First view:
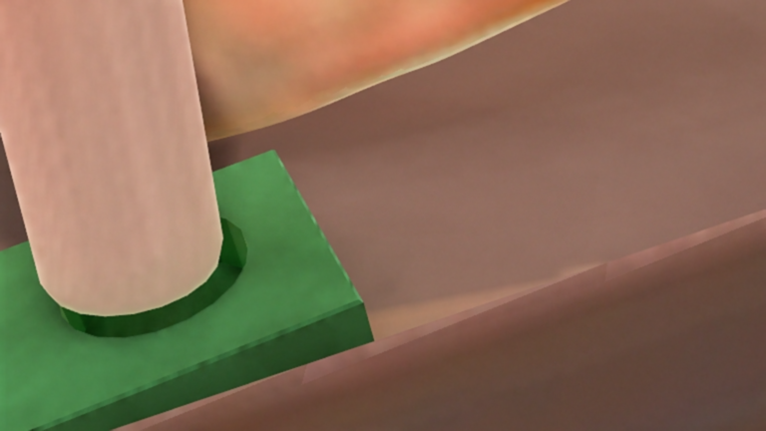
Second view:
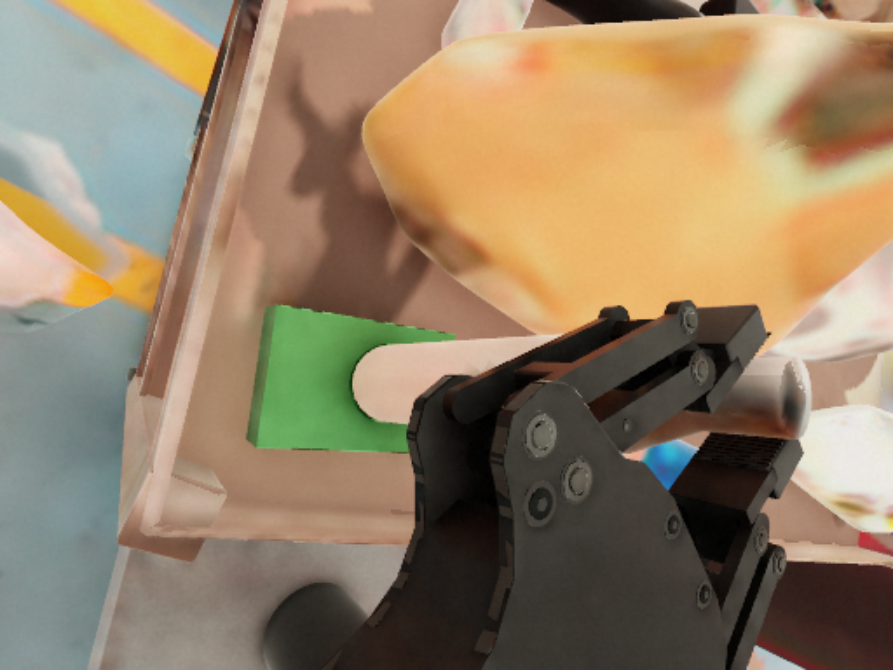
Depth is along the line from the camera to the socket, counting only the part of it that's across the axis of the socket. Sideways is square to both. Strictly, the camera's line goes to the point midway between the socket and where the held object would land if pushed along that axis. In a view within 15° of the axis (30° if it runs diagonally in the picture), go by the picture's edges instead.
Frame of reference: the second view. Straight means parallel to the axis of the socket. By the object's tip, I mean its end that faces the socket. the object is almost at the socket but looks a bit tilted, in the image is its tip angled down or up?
its tip is angled down.
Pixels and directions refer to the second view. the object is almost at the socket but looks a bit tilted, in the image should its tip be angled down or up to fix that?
its tip should be angled up.
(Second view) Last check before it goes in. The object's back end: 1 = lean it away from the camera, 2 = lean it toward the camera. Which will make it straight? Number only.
2
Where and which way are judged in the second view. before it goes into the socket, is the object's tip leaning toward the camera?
yes
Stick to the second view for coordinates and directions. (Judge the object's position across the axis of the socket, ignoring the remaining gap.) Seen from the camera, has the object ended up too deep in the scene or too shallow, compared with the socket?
Too shallow
